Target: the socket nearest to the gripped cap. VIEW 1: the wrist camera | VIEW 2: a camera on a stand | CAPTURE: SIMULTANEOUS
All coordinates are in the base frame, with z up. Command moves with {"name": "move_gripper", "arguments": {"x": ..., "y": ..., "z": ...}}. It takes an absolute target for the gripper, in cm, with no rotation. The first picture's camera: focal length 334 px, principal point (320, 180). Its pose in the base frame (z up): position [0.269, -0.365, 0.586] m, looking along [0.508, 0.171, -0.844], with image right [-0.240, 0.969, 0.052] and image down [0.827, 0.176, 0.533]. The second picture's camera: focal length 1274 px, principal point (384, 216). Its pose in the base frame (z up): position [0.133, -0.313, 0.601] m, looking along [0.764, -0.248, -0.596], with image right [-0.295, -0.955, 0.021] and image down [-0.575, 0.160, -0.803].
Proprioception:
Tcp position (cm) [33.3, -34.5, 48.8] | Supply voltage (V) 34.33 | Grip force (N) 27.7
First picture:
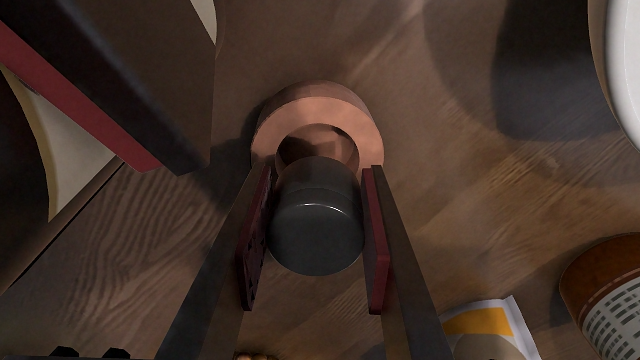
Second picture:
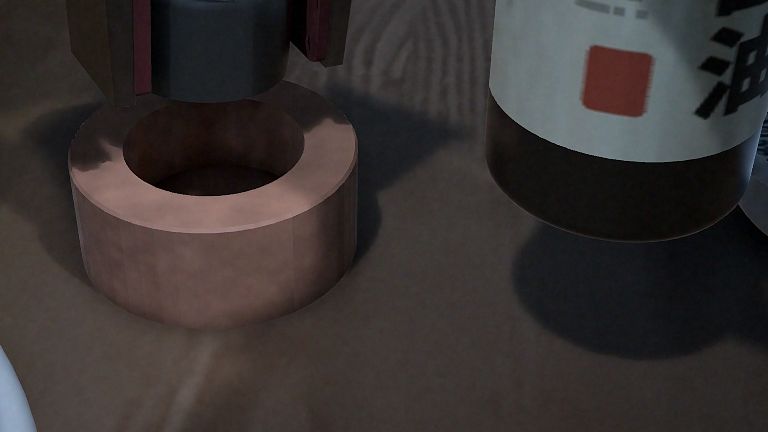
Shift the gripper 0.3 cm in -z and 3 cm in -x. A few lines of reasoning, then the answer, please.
Now at [33.3, -34.5, 48.8]
Move by [-3.0, 0.0, -0.3]
x: 33.3 - 3.0 = 30.3
y: -34.5 + 0.0 = -34.5
z: 48.8 - 0.3 = 48.5
Final answer: {"name": "move_gripper", "arguments": {"x": 30.3, "y": -34.5, "z": 48.5}}
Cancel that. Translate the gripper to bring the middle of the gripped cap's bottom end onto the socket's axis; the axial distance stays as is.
{"name": "move_gripper", "arguments": {"x": 32.9, "y": -34.5, "z": 48.8}}
